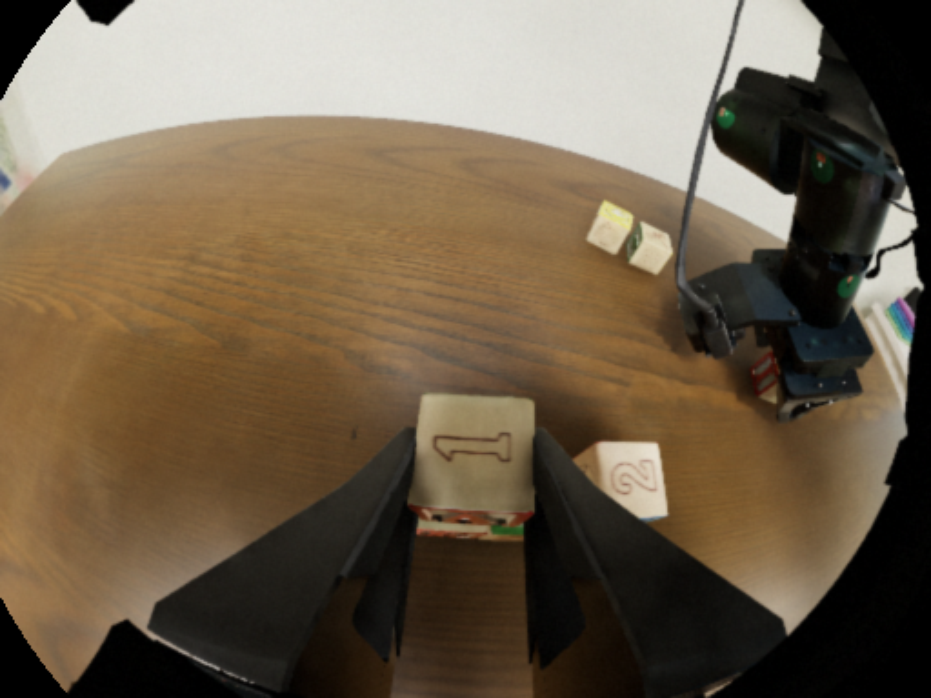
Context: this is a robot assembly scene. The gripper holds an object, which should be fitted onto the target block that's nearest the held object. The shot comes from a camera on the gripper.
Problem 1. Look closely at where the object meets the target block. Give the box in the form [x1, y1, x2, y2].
[360, 400, 550, 590]
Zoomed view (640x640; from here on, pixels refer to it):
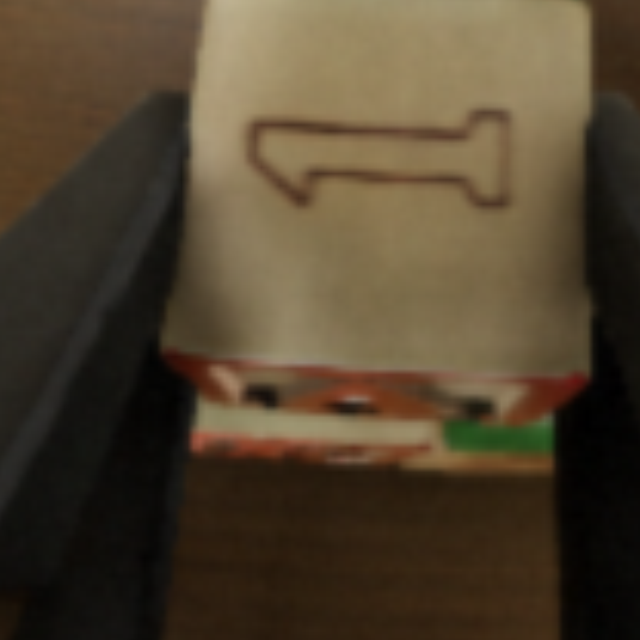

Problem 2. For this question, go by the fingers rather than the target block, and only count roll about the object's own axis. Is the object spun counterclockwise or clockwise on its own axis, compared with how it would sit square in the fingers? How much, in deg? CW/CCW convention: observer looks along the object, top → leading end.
2° clockwise

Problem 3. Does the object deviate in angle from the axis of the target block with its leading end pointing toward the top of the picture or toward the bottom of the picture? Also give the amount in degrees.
0°

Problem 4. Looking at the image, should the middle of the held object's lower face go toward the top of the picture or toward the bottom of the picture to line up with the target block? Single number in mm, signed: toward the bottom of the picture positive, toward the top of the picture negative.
-0.3

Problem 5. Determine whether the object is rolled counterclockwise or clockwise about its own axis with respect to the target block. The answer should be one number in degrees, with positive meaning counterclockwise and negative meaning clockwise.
-2

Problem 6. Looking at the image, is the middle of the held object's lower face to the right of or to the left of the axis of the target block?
Right

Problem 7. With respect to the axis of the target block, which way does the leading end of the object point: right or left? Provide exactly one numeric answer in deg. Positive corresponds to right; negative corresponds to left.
10
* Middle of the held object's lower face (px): x=382, y=263
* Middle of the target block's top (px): x=314, y=317
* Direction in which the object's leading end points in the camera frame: [0.00, 0.55, 0.83]

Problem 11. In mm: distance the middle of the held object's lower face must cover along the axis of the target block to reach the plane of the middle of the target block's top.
Can't tell exactly from nearly end-on: probably 27 to 43 mm. A look from the side would help.
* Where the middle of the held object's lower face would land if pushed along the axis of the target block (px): x=334, y=320
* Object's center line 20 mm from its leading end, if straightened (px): x=428, y=207
